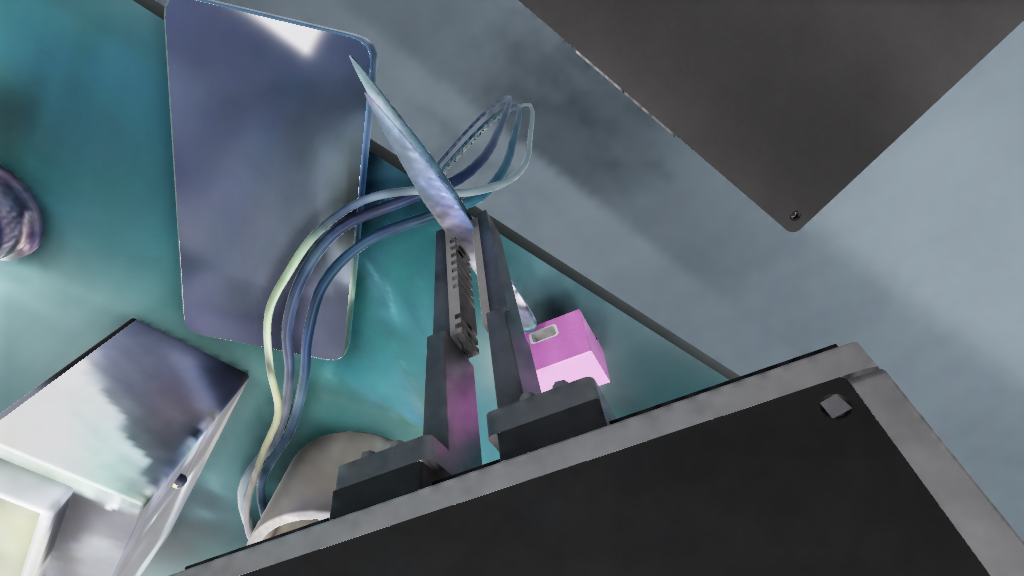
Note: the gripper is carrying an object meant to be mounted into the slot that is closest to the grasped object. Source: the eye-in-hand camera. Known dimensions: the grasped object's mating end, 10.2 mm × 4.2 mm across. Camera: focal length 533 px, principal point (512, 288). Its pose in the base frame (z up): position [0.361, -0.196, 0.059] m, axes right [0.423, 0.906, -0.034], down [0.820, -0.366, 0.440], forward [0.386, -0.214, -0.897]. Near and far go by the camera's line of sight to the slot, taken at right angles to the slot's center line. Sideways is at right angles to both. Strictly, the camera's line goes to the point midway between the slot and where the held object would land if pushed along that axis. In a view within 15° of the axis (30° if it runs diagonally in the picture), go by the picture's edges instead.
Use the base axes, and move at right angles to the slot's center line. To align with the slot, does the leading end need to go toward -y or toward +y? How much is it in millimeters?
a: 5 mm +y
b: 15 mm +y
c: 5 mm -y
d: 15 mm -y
a
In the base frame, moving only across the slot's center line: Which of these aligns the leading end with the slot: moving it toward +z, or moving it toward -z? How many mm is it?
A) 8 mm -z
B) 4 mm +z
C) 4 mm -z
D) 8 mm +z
B
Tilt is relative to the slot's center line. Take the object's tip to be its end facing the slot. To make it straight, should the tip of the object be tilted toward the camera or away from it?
The tip should be tilted 1.7° away from the camera.
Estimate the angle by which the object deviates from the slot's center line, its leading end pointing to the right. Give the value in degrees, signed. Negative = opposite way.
-1.1
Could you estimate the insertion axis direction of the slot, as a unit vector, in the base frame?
[0.92, 0.00, -0.40]
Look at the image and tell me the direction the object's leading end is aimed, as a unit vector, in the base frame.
[0.93, -0.01, -0.37]
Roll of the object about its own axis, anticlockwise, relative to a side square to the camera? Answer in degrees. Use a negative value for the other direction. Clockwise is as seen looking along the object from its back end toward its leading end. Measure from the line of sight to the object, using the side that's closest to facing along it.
-18.5
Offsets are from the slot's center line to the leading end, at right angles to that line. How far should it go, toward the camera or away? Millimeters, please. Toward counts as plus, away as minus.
+5 mm
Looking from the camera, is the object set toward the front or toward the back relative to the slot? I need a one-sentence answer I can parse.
It is set toward the back.
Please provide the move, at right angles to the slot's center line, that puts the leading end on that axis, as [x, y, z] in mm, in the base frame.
[1.6, 5.2, 3.6]
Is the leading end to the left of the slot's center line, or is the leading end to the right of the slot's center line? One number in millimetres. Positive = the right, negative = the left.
-4
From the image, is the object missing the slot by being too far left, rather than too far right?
Yes
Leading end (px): (529, 329)
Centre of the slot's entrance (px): (543, 334)
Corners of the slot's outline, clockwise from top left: (530, 333), (553, 325), (556, 334), (532, 343)
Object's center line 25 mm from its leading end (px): (507, 296)
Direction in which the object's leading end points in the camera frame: [0.40, 0.60, 0.69]
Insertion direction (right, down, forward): [0.40, 0.57, 0.71]
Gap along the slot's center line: 2 mm
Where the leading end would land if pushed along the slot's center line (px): (531, 331)
